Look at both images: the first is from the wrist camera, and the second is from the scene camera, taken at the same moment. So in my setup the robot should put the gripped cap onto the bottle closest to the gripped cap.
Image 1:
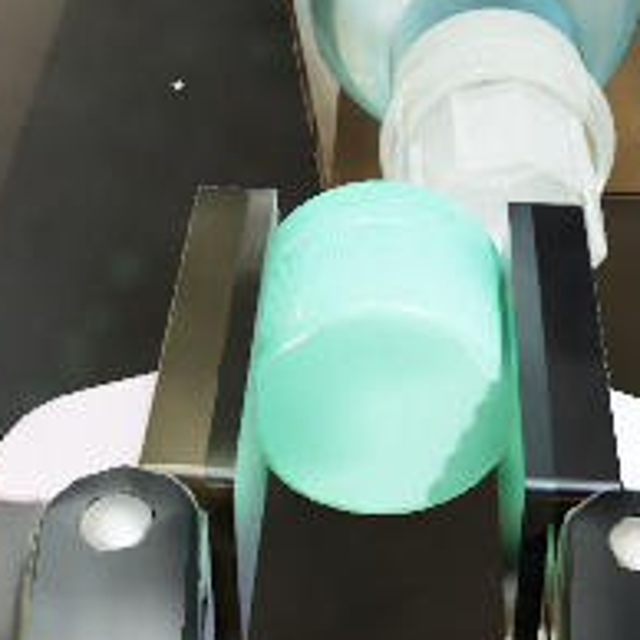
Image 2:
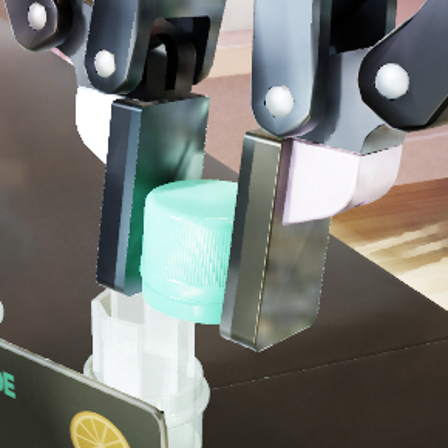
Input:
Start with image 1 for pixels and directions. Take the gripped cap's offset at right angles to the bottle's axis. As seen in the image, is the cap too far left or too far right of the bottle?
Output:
Too far left

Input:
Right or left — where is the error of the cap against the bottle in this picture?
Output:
Left

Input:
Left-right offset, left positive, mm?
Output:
13.2 mm

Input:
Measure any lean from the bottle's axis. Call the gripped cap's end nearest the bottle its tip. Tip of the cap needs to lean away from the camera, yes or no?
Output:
Yes

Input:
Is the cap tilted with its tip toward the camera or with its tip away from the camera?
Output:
It's tilted 4° with its tip toward the camera.

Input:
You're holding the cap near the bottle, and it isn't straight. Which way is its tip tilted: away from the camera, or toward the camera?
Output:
toward

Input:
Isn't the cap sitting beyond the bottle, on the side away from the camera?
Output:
Yes

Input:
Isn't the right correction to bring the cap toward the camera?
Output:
Yes

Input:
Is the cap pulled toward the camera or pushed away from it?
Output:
pushed
